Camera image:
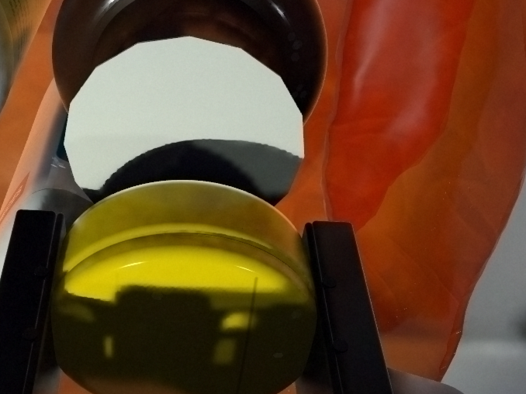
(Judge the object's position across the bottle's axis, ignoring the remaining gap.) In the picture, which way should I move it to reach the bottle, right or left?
left
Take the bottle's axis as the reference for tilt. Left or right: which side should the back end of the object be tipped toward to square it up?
Left
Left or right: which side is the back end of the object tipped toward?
Right
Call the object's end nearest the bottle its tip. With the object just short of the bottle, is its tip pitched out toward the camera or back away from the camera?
Out toward the camera
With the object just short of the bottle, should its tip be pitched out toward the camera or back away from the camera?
Back away from the camera
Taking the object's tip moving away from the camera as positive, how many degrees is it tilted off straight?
-5°
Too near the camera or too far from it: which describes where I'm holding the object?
Too far from it.
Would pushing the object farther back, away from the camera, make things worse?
Yes
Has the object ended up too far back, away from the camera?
Yes
